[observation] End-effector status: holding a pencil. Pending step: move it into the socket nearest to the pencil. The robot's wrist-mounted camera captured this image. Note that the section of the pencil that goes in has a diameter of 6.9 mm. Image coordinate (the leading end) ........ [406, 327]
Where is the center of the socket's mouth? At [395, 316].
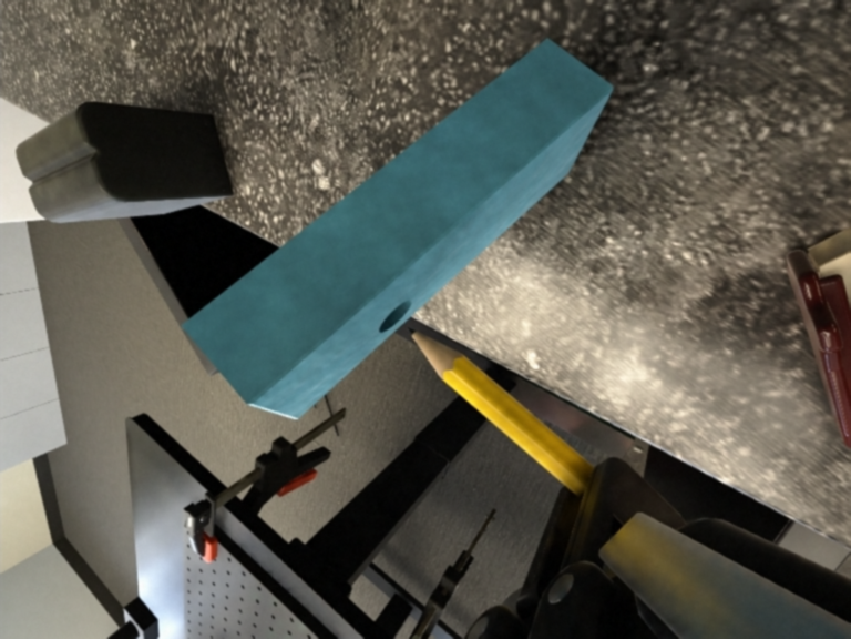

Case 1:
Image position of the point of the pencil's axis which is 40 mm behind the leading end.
[536, 438]
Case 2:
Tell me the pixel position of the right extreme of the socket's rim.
[411, 300]
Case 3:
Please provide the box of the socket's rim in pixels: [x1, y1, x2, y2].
[379, 300, 411, 332]
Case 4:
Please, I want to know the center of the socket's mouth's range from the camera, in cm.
10.7 cm
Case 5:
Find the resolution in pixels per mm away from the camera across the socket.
1.0
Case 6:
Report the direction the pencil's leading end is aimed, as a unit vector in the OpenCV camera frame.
[-0.76, -0.65, 0.08]
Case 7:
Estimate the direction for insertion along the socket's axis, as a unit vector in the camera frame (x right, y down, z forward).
[-0.70, -0.69, 0.20]
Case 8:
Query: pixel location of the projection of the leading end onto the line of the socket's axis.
[408, 329]
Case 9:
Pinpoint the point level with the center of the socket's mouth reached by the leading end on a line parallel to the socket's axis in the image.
[393, 314]
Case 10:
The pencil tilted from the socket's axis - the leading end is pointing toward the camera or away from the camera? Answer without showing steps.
toward
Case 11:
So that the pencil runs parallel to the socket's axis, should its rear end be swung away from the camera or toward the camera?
toward
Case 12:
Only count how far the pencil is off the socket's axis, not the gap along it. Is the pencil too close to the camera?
Yes.
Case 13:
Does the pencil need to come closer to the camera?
No.
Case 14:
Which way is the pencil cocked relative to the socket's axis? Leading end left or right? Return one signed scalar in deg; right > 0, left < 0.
-4.5
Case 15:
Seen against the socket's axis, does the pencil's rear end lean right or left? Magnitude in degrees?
right, 4.5 degrees
